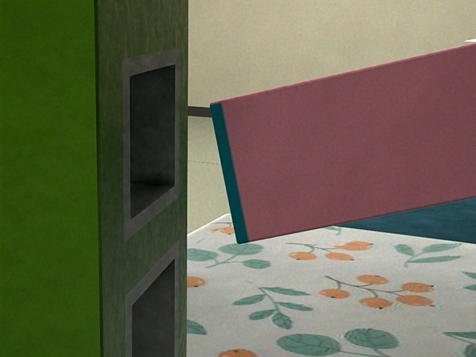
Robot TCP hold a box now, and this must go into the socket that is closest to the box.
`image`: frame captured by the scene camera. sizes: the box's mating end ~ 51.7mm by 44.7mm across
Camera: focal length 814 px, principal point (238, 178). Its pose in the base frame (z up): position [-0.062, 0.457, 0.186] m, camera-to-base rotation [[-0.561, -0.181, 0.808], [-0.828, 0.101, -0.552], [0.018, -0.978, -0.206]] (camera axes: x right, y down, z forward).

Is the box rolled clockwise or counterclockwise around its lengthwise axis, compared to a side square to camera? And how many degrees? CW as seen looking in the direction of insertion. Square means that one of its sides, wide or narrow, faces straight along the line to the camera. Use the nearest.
0 degrees
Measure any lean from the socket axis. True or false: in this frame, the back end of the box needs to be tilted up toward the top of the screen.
False
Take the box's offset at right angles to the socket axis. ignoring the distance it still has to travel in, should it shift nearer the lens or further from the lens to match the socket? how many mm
nearer the lens, 3 mm
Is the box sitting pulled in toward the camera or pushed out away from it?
Pushed out away from the camera, 3 mm.
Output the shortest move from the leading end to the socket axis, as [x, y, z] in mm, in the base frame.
[-0.7, 0.7, 10.4]
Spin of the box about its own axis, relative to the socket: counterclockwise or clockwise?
clockwise
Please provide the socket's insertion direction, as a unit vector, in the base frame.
[0.71, 0.70, 0.00]
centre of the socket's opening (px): (154, 136)
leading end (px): (236, 170)
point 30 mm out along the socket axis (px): (241, 140)
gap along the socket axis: 29 mm
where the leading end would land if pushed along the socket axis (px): (155, 165)
